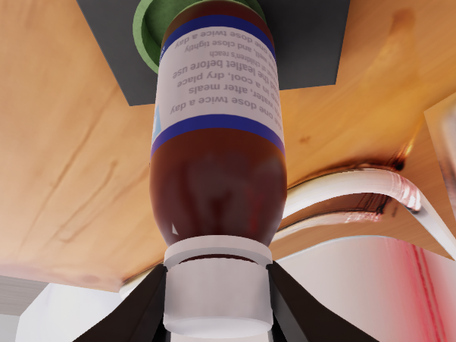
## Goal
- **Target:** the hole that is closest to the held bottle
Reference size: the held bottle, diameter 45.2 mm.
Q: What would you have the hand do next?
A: Move the held bottle 7.2 mm left. Then push it straight in.
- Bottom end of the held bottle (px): (217, 47)
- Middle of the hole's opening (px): (200, 39)
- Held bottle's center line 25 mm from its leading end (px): (217, 92)
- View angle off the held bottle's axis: 39°
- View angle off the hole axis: 39°
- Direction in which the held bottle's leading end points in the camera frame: [0.00, -0.89, 0.46]
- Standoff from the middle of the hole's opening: 5.4 mm
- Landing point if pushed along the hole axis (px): (217, 37)
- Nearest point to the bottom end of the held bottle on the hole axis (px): (200, 48)
